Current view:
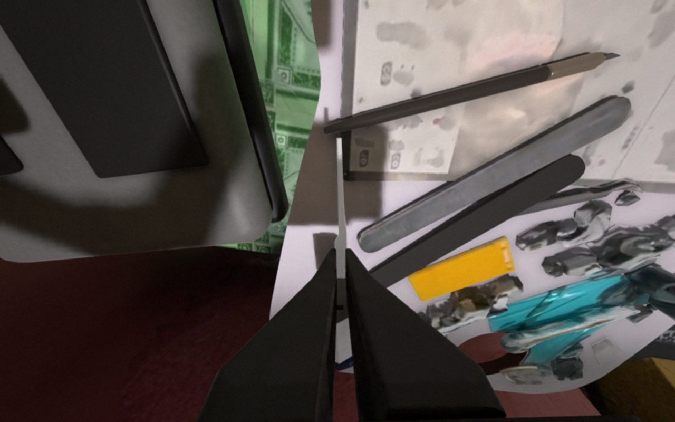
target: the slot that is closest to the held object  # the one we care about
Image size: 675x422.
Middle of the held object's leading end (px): (341, 277)
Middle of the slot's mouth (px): (336, 307)
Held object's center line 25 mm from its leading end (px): (339, 234)
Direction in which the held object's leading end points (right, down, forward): [0.03, 0.95, 0.30]
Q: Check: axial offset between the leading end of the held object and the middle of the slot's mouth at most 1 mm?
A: No
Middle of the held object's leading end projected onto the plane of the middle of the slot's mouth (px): (342, 307)
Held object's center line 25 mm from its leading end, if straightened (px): (339, 238)
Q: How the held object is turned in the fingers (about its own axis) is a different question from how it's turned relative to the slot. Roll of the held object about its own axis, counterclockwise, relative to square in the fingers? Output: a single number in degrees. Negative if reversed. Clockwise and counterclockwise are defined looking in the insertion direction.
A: -2.2
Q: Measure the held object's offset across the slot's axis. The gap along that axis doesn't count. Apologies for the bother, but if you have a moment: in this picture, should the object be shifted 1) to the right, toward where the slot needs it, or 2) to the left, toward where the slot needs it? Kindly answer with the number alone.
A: 2
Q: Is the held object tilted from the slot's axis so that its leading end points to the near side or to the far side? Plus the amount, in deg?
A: Near side, 8.4 deg
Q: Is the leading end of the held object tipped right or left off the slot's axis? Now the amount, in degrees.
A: Left, 0.9 deg
